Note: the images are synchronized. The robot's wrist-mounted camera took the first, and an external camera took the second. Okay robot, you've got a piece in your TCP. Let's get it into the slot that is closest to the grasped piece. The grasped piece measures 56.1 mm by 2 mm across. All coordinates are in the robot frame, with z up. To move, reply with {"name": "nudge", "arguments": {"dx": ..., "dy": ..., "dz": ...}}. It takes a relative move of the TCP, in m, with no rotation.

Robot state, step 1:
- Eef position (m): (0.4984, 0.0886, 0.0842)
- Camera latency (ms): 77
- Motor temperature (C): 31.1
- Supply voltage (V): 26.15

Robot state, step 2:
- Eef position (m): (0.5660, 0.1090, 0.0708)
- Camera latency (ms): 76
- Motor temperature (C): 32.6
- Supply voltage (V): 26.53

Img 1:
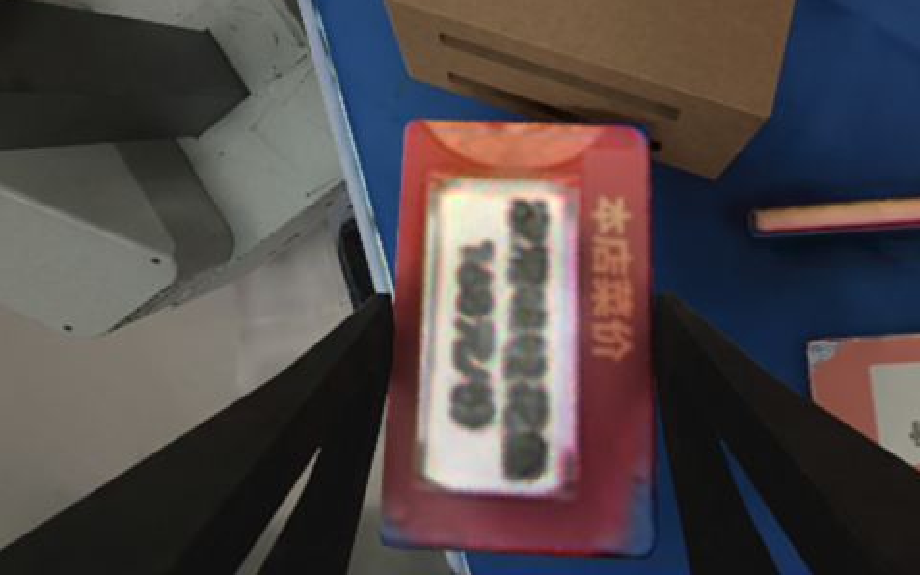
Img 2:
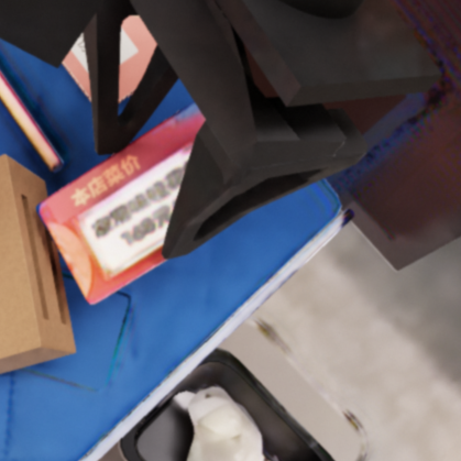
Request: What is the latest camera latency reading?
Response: 76 ms
